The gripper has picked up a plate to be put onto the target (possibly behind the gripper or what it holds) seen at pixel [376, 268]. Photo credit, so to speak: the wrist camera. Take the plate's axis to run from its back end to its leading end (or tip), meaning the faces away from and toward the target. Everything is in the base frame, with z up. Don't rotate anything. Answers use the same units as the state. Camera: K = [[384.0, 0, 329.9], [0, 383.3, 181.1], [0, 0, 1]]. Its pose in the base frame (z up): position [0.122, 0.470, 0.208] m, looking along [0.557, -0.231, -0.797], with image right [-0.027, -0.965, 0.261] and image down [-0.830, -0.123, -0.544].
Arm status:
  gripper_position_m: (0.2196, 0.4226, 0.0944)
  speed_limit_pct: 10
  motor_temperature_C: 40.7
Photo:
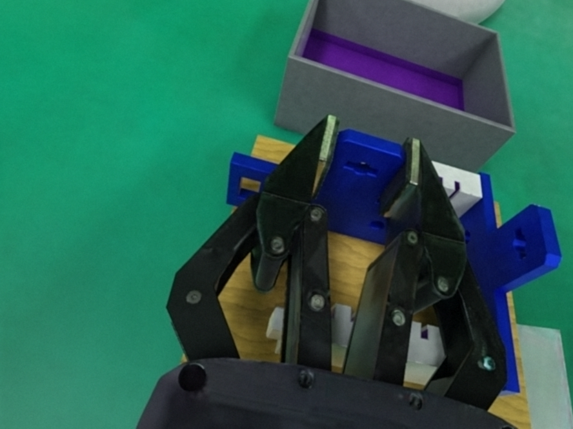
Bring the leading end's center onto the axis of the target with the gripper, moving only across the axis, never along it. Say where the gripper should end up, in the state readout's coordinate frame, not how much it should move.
(0.2003, 0.3971, 0.0944)
